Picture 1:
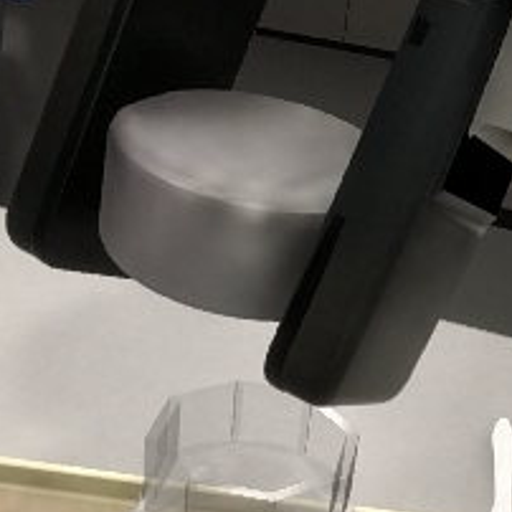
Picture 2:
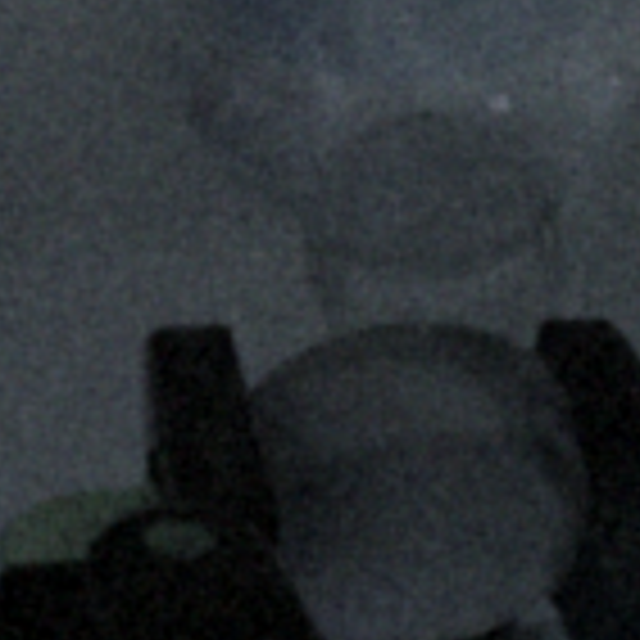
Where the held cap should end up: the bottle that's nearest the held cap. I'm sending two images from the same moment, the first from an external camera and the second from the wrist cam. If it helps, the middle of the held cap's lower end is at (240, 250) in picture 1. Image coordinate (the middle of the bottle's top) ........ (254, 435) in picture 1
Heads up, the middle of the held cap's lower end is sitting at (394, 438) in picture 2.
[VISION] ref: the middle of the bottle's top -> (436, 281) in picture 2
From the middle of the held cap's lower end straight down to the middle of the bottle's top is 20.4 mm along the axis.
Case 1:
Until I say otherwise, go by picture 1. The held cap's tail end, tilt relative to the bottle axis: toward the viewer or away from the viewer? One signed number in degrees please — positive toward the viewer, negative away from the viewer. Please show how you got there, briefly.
Leading end at (240, 250)
10 mm back along its center line: (256, 161)
If it were straight, that would be at (247, 158)
The difference has a component of 1.9 px toward the viewer
At about 3.35 px/mm, that's 1.9 / 3.35 = 0.6 mm
Its tail end leans asin(0.6 / 10) = 3° that way, so its leading end points away from the viewer
Answer: 3

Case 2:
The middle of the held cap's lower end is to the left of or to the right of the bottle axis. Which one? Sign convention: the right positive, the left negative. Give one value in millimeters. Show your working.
Leading end at (240, 250), bottle at (254, 435)
Gap along the axis ≈ 20.4 mm
Pushed straight on, it lands at (227, 415)
Its miss has a component of 28.2 px to the left
Scale that way ≈ 8.84 px/mm
Offset = 28.2 / 8.84 = 3.2 mm
Answer: -3.2

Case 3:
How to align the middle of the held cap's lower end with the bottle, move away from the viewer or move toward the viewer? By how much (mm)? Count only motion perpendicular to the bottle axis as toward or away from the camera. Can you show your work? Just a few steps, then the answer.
Picture 1: leading end at (240, 250), bottle at (254, 435)
Picture 2: leading end at (394, 438), bottle at (436, 281)
Let g be the gap along the axis, d the offset away from picture 1's camera, and s the offset to the right in picture 1
s ≈ -3.2 mm
In picture 1 it looks 19.1 mm out along the axis: 0.84 g + 0.55 d + 0.01 s = 19.1
In picture 2 it looks 12.9 mm out along the axis: 0.71 g - 0.65 d - 0.28 s = 12.9
Solving: g = 20.3 mm, d = 3.7 mm
Answer: Toward, 3.7 mm

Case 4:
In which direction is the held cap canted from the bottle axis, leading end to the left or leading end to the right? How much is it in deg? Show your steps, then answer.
Leading end at (240, 250)
10 mm back along its center line: (256, 161)
If it were straight, that would be at (247, 158)
The difference has a component of 9.8 px to the right
At about 10.06 px/mm, that's 9.8 / 10.06 = 1.0 mm
Its tail end leans asin(1.0 / 10) = 6° that way, so its leading end points to the left
Answer: Left, 6°
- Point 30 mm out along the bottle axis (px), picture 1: (278, 177)
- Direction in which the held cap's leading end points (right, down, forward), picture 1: [-0.18, 0.80, 0.58]
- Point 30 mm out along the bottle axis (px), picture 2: (452, 543)
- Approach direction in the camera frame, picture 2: [0.12, -0.68, 0.72]
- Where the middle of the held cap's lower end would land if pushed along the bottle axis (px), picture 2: (386, 267)
